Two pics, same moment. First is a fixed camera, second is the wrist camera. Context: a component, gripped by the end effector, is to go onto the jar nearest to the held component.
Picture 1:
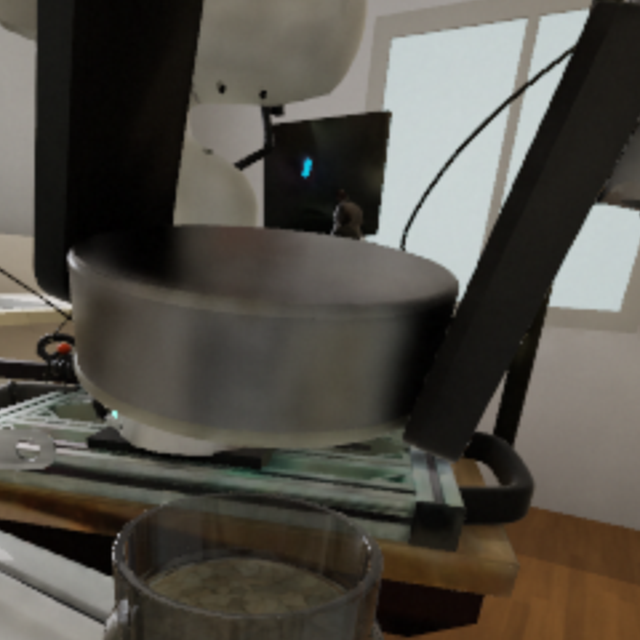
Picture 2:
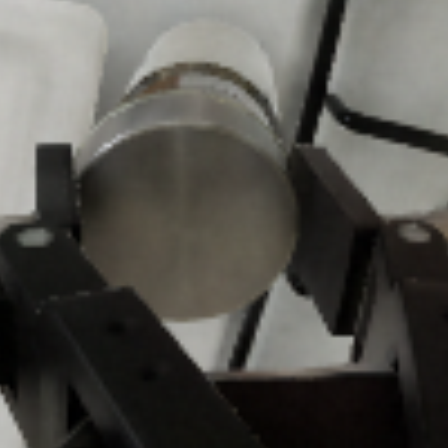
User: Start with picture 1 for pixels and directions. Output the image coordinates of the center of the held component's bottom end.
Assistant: [255, 367]

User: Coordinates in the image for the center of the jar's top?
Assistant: [247, 542]

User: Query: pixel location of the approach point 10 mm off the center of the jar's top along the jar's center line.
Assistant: [250, 477]

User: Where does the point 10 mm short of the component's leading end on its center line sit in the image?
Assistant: [261, 287]

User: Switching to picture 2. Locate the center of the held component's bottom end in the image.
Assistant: [180, 194]

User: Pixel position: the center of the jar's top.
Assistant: [192, 166]

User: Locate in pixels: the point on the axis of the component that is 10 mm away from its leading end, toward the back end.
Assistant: [182, 220]

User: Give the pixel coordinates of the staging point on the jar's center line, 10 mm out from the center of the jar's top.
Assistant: [189, 181]

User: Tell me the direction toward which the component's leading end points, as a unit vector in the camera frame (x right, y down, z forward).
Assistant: [0.13, -0.53, 0.84]

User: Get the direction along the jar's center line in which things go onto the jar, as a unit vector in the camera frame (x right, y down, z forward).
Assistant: [0.24, -0.39, 0.89]

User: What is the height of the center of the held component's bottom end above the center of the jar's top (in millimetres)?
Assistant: 25

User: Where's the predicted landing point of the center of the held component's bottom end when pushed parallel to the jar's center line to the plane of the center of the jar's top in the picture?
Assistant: [188, 157]

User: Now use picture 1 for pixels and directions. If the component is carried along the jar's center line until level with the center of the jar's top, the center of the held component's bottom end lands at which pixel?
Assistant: [247, 534]

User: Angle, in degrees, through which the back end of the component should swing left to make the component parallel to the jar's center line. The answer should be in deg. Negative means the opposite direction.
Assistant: 2.3

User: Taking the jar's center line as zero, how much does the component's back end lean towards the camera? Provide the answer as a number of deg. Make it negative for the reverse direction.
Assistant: 10.4

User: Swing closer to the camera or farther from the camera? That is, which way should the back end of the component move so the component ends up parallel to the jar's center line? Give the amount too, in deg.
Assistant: 10.4° farther

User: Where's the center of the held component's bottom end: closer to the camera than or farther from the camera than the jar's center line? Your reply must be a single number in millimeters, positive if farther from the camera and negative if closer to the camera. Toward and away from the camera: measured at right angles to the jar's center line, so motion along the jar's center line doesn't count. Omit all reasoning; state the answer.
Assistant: 2

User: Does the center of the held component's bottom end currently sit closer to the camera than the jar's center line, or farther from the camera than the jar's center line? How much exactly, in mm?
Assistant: 2 mm farther
